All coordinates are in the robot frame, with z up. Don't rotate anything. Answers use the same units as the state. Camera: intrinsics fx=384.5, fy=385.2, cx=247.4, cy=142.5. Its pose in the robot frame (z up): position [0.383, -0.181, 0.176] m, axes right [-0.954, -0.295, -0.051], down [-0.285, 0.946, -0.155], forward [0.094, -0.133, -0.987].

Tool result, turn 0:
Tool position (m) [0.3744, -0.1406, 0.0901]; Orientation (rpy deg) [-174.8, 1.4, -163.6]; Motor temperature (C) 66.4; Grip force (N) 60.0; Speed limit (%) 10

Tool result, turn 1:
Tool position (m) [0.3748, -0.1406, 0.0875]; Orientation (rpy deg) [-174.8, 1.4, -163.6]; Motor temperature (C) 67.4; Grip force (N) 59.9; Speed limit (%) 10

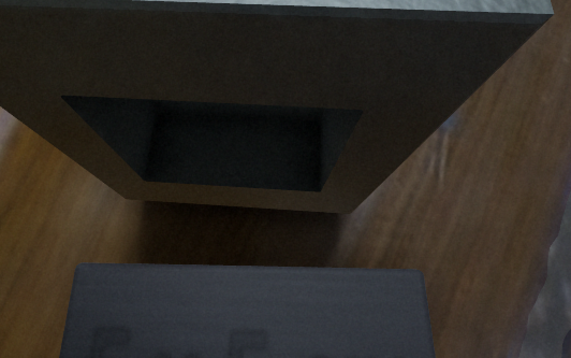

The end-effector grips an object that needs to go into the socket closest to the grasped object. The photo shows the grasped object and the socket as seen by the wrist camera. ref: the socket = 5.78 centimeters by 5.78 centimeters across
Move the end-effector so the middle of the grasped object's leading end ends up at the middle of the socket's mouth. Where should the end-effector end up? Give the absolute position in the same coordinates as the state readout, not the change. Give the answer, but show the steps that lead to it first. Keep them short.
Now at [0.3748, -0.1406, 0.0875]
Move by [0.0154, -0.0240, -0.0110]
x: 0.3748 + 0.0154 = 0.3902
y: -0.1406 - 0.0240 = -0.1646
z: 0.0875 - 0.0110 = 0.0765
=> [0.3902, -0.1646, 0.0765]

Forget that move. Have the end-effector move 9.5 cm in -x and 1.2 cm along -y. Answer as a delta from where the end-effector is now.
[-0.0950, -0.0120, 0.0000]

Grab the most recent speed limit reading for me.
10%

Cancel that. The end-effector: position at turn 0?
[0.3744, -0.1406, 0.0901]
